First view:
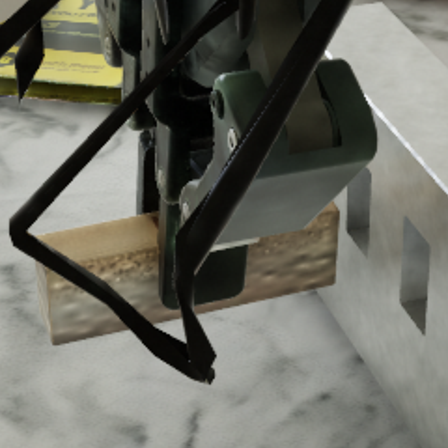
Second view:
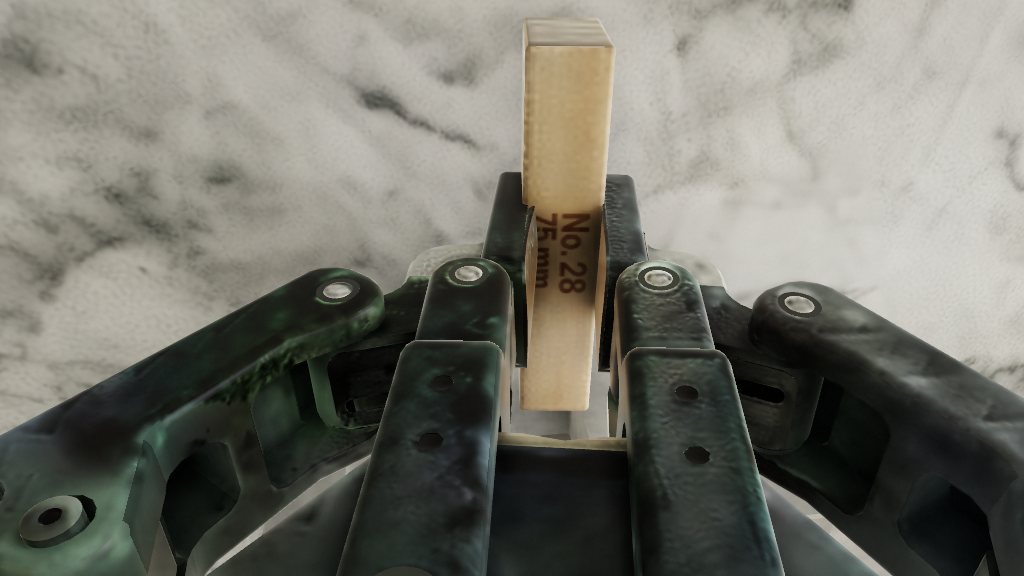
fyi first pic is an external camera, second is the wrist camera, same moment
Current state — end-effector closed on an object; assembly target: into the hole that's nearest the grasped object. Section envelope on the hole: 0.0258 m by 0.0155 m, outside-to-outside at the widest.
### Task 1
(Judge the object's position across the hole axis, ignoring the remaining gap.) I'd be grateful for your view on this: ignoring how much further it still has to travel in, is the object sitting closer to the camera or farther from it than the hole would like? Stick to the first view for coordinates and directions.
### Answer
farther

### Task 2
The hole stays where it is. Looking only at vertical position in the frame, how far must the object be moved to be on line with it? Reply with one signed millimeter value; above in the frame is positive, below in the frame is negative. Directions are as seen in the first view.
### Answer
+6.1 mm

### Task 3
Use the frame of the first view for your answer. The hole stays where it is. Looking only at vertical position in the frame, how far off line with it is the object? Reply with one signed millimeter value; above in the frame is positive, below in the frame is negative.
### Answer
-6.1 mm

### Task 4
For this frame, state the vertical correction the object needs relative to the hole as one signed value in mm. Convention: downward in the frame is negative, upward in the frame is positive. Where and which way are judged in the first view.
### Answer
+6.1 mm
